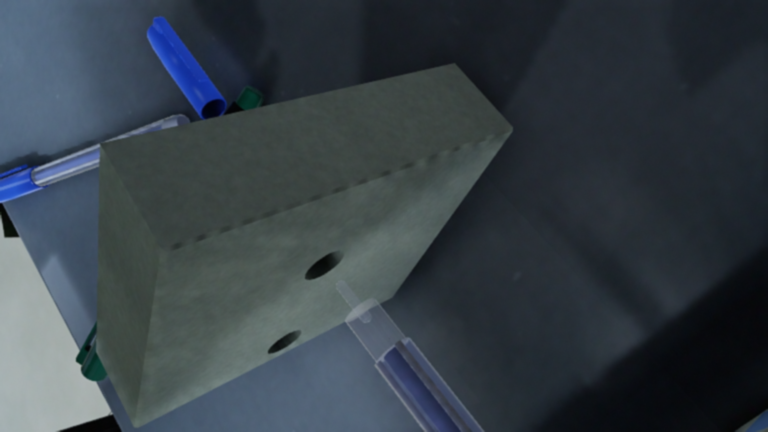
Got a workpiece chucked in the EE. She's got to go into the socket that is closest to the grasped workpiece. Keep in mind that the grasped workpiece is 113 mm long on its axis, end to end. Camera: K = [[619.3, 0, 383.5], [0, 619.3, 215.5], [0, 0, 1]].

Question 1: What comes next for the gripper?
Swing the workpiece's back end 3° left, pivoting on its leading end. Move the workpiece 6 mm away from the camera. Then slide it straight in.
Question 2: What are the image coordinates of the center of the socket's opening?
(325, 265)
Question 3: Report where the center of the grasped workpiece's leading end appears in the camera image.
(338, 281)
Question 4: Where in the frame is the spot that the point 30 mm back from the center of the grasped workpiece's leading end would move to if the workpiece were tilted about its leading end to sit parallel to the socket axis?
(423, 404)
